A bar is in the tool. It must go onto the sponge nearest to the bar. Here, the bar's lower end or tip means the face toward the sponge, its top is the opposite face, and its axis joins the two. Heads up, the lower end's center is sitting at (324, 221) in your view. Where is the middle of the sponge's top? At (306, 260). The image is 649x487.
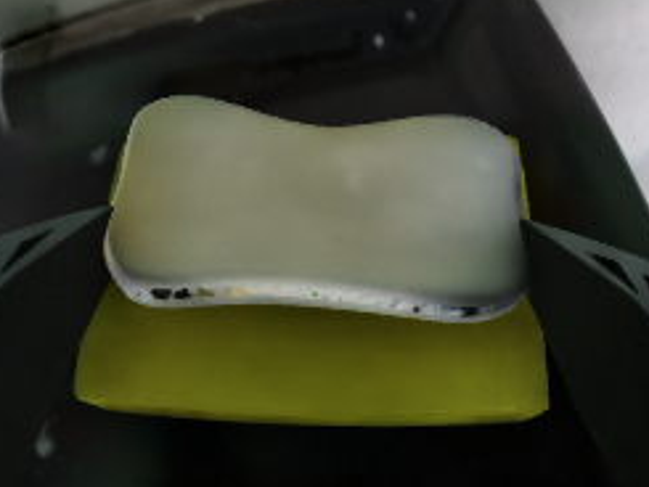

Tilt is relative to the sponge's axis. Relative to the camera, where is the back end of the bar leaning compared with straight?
Away from the camera
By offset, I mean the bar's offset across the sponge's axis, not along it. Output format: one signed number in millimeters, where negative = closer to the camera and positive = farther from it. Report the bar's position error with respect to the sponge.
4.8
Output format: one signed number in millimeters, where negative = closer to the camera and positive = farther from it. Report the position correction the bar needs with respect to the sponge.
-4.8
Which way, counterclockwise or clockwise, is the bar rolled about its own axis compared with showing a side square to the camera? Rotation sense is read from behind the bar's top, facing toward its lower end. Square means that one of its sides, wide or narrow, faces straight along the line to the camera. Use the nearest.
counterclockwise
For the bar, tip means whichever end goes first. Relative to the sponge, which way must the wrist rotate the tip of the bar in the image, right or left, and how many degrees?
Right, 6 degrees
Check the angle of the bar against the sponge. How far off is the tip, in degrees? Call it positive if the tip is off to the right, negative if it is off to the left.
-6°
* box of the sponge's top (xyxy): [69, 133, 552, 413]
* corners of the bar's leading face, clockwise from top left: (155, 132), (494, 151), (520, 321), (118, 305)
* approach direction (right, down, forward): [-0.01, 0.43, 0.90]
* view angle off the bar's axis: 30°
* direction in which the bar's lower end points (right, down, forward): [-0.11, 0.50, 0.86]
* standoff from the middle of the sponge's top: 8.9 mm
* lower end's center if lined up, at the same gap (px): (303, 245)
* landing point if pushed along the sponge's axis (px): (326, 237)
